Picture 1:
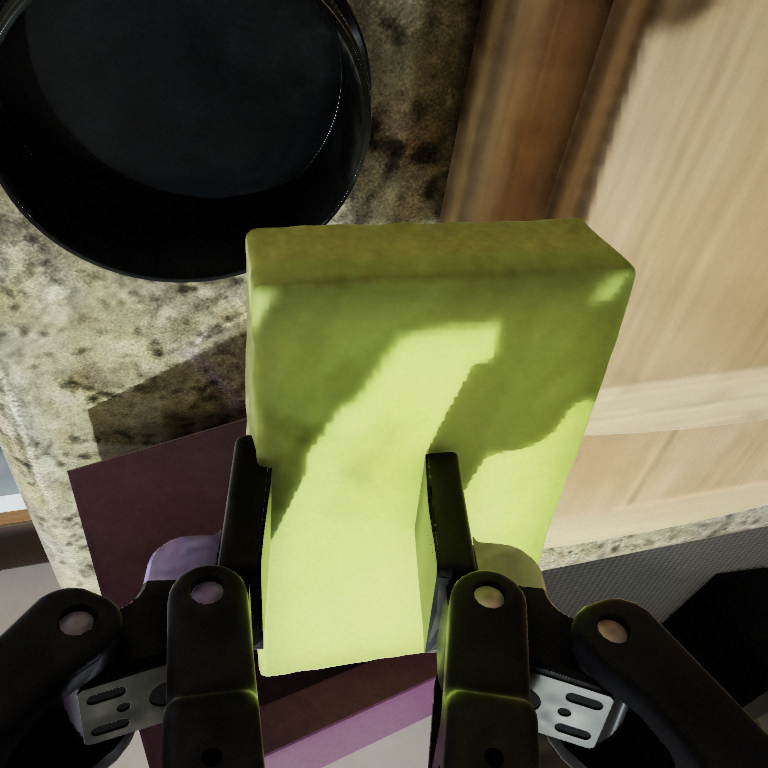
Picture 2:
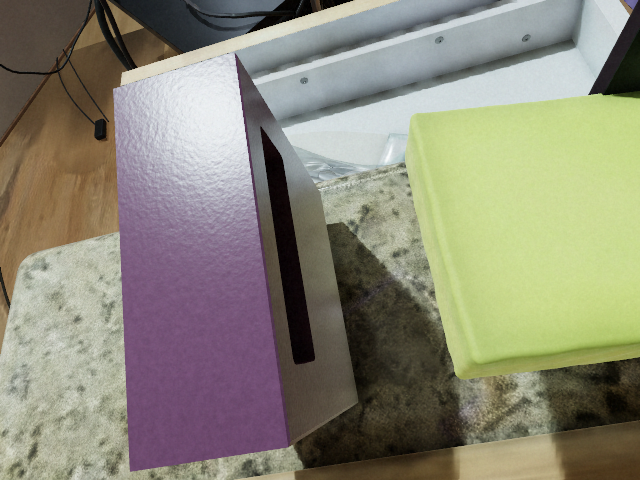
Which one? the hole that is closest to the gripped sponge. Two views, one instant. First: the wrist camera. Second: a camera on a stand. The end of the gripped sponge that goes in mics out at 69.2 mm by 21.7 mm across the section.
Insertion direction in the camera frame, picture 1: [-0.11, 0.65, 0.75]

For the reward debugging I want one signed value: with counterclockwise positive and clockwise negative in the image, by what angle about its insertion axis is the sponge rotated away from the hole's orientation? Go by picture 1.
-13°

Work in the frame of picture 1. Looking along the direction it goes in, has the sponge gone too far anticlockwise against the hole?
No

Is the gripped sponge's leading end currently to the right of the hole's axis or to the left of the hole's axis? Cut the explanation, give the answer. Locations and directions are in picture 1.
Right

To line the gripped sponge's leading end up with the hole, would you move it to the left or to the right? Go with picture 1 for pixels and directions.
Left
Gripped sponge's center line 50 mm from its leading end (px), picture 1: x=404, y=497
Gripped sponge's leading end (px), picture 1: x=385, y=625
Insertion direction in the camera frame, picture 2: [-0.96, 0.22, 0.16]
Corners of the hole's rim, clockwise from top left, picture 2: x=258, y=121, x=283, y=157, x=316, y=363, x=293, y=364
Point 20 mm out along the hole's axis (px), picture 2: x=348, y=230

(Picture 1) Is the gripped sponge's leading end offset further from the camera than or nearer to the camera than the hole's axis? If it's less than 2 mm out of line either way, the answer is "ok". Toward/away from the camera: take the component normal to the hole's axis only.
Nearer

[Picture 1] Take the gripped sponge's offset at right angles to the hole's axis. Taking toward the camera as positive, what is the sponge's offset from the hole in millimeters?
9.3 mm

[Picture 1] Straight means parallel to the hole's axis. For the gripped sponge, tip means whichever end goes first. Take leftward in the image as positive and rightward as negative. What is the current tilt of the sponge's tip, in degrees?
-2°

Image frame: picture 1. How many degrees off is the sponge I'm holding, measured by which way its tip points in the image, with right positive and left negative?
2°
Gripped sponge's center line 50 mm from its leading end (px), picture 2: x=625, y=216
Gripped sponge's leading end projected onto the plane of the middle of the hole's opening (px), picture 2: x=274, y=273
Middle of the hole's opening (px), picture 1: x=306, y=642
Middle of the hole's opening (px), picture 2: x=287, y=244

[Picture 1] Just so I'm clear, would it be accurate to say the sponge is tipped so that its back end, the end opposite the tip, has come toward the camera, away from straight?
No

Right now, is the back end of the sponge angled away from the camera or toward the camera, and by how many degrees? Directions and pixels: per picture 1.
Away from the camera, 10 degrees
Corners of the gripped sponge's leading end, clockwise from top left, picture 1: x=253, y=613, x=489, y=576, x=515, y=639, x=263, y=684
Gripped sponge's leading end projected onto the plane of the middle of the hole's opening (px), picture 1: x=370, y=682
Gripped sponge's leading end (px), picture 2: x=427, y=239
